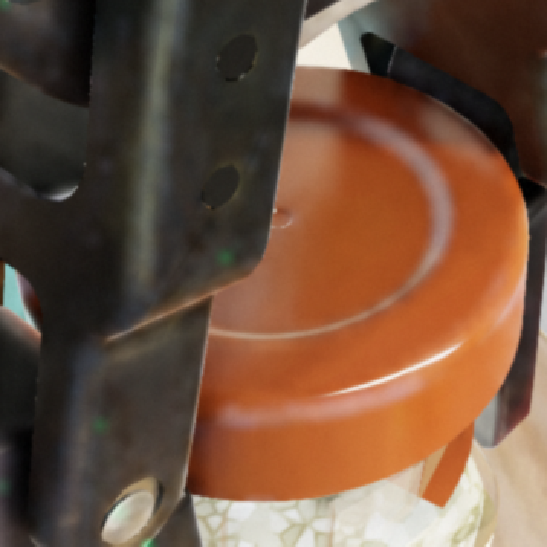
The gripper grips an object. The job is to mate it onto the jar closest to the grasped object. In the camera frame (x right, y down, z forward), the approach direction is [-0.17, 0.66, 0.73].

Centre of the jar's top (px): [269, 346]
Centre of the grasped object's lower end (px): [285, 306]
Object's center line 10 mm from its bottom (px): [278, 228]
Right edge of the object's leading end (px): [523, 300]
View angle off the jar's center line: 36 degrees
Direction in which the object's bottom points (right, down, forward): [-0.07, 0.73, 0.68]
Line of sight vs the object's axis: 44 degrees
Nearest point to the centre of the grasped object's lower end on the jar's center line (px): [271, 294]
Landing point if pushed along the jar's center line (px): [282, 357]
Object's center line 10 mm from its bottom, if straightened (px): [289, 236]
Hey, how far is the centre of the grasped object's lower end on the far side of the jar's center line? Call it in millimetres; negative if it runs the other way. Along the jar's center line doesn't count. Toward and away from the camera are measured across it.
-1
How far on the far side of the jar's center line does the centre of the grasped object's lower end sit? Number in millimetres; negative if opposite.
-1
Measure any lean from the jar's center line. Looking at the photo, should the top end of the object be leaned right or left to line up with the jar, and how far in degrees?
Right, 6°
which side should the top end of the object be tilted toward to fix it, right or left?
right
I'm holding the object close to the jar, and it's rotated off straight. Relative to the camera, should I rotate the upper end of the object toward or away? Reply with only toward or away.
toward
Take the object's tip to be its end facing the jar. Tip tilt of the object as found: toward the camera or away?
As found, the tip is tilted 6° toward the camera.
